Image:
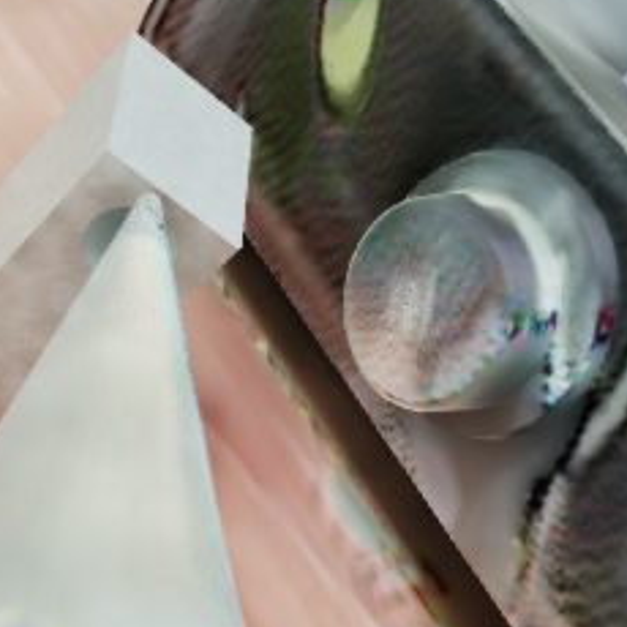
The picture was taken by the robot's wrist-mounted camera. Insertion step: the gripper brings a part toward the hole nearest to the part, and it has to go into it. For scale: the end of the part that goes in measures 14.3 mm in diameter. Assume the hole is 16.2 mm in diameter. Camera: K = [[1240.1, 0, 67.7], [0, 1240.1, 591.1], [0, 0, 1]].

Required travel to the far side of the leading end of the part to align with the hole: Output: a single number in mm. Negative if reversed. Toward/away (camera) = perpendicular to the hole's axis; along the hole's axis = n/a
+10.9
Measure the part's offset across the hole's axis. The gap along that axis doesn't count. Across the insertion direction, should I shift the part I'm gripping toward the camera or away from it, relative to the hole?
I should shift it away from the camera.
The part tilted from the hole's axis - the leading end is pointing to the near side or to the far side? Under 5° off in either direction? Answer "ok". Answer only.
ok
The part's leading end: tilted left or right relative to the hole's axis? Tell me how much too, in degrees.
0.5° right
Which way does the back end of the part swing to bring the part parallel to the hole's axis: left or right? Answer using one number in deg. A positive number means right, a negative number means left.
+0.5
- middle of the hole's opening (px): (129, 248)
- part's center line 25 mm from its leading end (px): (132, 294)
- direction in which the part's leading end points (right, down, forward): [0.15, -0.78, 0.60]
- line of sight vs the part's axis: 34.8°
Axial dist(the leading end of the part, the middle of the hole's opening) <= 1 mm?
yes
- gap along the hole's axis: 0.5 mm
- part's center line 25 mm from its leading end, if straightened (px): (133, 294)
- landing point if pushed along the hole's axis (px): (150, 195)
